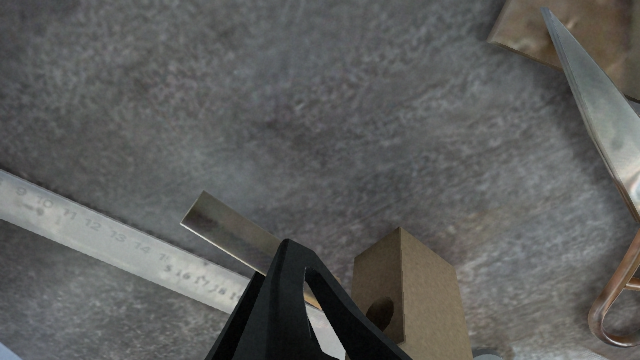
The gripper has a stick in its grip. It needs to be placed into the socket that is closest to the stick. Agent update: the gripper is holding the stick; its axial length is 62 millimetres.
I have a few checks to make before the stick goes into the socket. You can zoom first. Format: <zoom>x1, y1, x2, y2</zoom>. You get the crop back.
<zoom>220, 150, 430, 360</zoom>
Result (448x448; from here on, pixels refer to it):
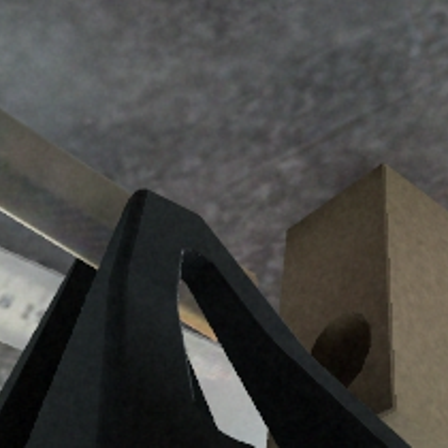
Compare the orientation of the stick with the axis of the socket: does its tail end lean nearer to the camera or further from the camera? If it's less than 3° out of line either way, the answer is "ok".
ok
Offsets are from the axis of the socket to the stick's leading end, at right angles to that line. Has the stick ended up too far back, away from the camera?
Yes
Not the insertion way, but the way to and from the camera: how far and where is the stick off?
9.2 mm too far from the camera
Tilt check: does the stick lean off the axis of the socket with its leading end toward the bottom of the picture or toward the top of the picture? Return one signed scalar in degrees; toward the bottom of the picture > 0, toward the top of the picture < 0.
-1
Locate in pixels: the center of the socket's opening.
(337, 354)
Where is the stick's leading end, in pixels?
(234, 306)
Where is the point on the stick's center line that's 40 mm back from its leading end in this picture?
(52, 193)
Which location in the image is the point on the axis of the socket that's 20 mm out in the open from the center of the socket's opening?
(253, 299)
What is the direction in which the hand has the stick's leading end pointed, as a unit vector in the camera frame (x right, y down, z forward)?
[0.78, 0.57, 0.27]
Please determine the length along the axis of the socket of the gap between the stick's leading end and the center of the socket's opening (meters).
0.0178 m
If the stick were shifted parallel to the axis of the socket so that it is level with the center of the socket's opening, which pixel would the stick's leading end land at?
(305, 352)
